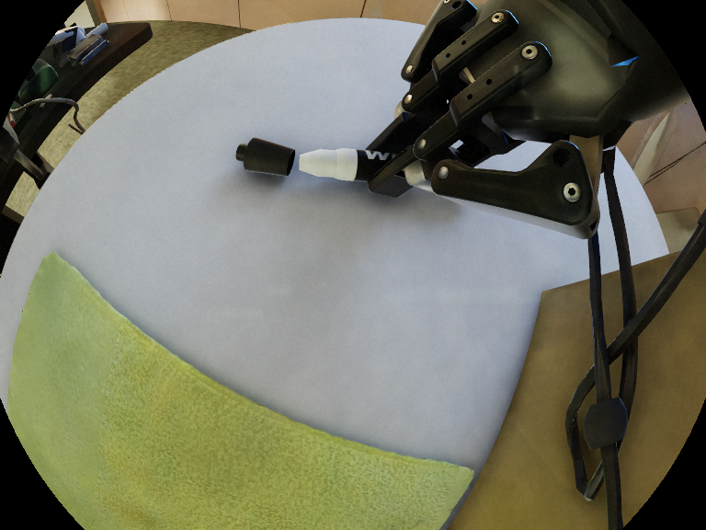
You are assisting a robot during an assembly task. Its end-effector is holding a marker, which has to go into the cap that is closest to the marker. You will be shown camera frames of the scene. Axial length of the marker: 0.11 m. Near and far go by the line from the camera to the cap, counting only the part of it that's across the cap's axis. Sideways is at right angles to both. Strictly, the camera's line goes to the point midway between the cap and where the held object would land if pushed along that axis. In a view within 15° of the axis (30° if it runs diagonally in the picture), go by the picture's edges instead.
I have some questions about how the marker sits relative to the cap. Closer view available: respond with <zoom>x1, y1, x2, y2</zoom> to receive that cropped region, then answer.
<zoom>260, 120, 380, 240</zoom>
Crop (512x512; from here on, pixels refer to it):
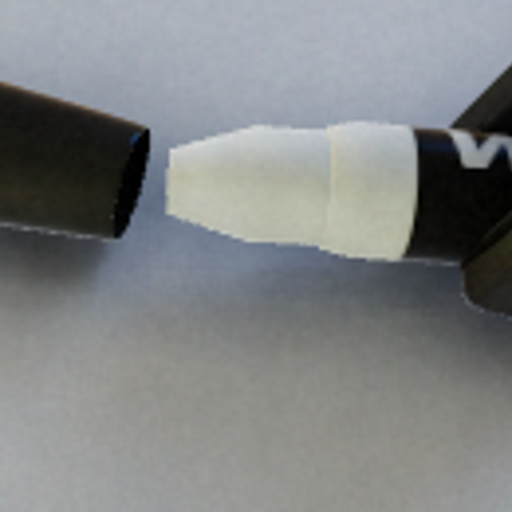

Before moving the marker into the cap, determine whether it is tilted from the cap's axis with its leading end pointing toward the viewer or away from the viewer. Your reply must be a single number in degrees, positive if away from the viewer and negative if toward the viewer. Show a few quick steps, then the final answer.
If it were straight, the marker would be seen about 81° from end-on
It's seen about 91° from end-on
Its back end leans 91 - 81 = 10° away from the viewer, so its leading end points toward the viewer
=> -10

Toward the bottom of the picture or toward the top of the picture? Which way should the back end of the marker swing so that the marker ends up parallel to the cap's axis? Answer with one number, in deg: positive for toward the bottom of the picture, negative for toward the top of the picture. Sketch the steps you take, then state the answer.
Leading end at (168, 181)
30 mm back along its center line: (411, 194)
If it were straight, that would be at (407, 246)
The difference has a component of 52.2 px toward the top of the picture
At about 7.96 px/mm, that's 52.2 / 7.96 = 6.6 mm
Its back end leans asin(6.6 / 30) = 13° that way, so its leading end points toward the bottom of the picture
=> 13

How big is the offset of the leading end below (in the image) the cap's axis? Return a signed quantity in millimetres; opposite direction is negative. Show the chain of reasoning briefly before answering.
Leading end at (168, 181), cap at (129, 183)
Gap along the axis ≈ 5.3 mm
Pushed straight in, it lands at (126, 171)
Its miss has a component of 11.1 px toward the top of the picture
Scale that way ≈ 8.0 px/mm
Offset = 11.1 / 8.0 = 1.4 mm
=> -1.4
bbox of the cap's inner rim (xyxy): [110, 127, 148, 238]
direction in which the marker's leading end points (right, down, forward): [-0.97, 0.01, -0.23]
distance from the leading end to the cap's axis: 4.1 mm
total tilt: 16°
